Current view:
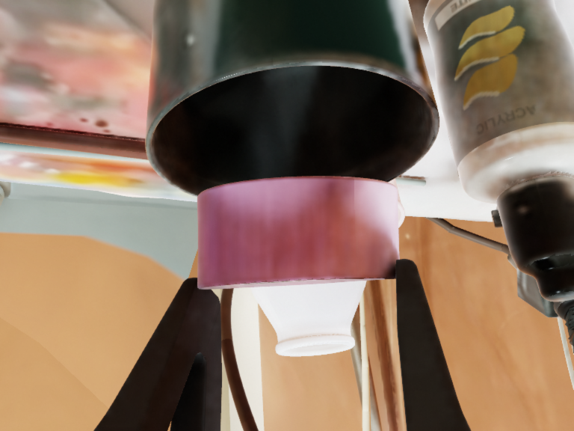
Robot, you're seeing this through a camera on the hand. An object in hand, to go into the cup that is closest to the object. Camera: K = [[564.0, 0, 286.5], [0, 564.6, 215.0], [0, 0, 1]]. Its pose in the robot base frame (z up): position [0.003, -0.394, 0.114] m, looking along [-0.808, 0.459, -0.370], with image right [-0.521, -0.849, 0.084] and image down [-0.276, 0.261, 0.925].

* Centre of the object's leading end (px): (296, 195)
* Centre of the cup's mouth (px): (293, 152)
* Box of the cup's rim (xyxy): [151, 66, 434, 206]
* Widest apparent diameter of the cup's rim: 284 px
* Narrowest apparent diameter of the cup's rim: 137 px
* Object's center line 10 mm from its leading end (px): (298, 241)
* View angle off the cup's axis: 62 degrees
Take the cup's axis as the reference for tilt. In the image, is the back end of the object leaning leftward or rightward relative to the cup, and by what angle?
Leftward, 3°
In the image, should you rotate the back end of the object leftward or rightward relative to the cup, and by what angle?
Rightward, 3°
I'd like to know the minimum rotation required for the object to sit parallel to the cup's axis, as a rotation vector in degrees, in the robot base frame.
[9, 11, 0]
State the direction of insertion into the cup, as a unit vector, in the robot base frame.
[0.00, 0.00, -1.00]
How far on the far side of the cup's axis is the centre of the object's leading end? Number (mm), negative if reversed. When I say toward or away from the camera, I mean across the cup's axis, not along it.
-3
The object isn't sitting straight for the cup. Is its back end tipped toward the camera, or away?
Away
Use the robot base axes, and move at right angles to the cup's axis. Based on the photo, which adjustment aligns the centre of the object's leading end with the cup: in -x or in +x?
-x
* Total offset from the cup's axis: 3 mm
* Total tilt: 14 degrees
